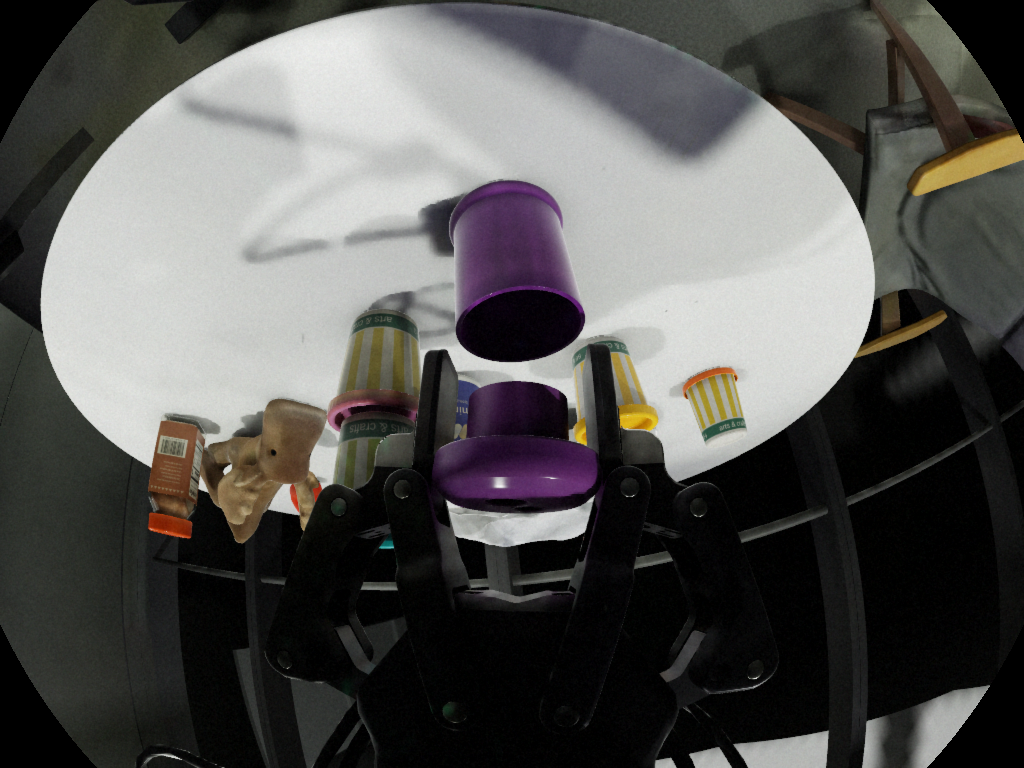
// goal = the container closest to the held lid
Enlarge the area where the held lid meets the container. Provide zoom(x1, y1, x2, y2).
zoom(250, 210, 630, 590)
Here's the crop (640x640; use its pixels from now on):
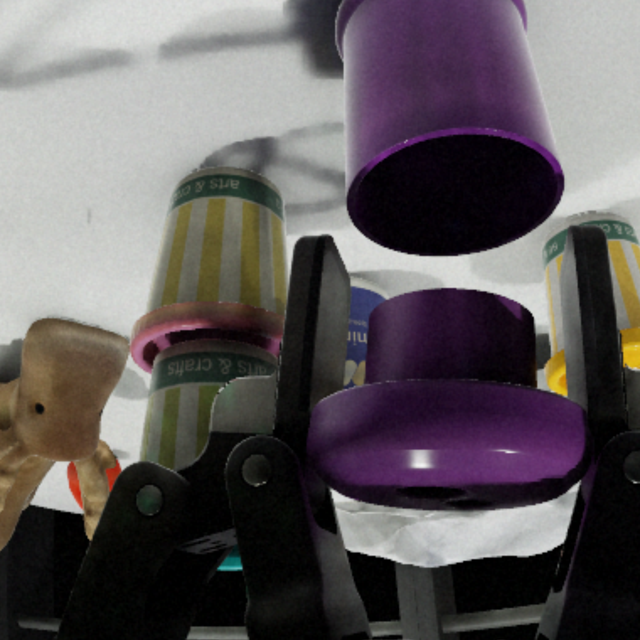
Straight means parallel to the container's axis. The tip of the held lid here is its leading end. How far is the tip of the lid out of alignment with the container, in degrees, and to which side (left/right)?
7.2 degrees, right
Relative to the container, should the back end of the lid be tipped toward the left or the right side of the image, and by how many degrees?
Toward the right side, 7.2 degrees
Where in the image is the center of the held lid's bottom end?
(451, 325)
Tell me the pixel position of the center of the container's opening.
(456, 201)
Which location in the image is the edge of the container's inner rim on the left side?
(356, 214)
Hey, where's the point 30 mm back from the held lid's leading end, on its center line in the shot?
(448, 497)
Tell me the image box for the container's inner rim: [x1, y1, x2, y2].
[355, 134, 555, 253]
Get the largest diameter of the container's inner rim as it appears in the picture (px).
202 px
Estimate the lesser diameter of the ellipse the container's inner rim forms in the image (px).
115 px
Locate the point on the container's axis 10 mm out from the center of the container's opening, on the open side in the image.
(462, 245)
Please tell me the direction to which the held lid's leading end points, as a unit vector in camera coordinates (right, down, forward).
[0.02, -0.89, 0.45]
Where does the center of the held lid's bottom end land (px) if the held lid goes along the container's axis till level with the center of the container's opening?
(437, 203)
